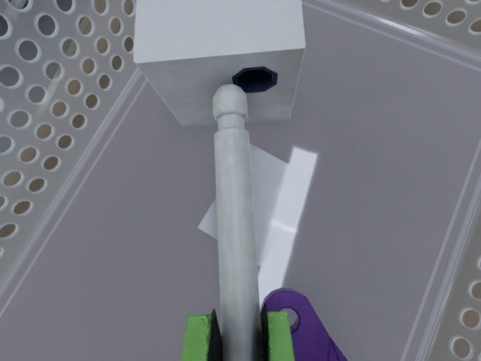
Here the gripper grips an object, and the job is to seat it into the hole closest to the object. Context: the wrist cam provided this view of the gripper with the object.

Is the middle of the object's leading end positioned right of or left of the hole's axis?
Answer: left

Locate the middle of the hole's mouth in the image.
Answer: (254, 80)

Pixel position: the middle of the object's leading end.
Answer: (229, 89)

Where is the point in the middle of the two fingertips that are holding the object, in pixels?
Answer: (240, 328)

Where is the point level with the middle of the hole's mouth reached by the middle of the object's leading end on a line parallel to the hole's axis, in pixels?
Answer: (229, 77)

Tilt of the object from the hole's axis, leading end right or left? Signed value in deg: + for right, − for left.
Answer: -1

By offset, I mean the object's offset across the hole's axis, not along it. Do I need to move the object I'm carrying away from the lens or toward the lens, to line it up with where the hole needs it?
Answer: I need to move it away from the lens.

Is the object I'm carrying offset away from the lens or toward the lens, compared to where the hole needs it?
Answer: It's offset toward the lens.

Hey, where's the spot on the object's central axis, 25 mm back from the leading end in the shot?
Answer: (232, 155)

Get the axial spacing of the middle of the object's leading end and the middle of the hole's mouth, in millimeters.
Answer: 5.2
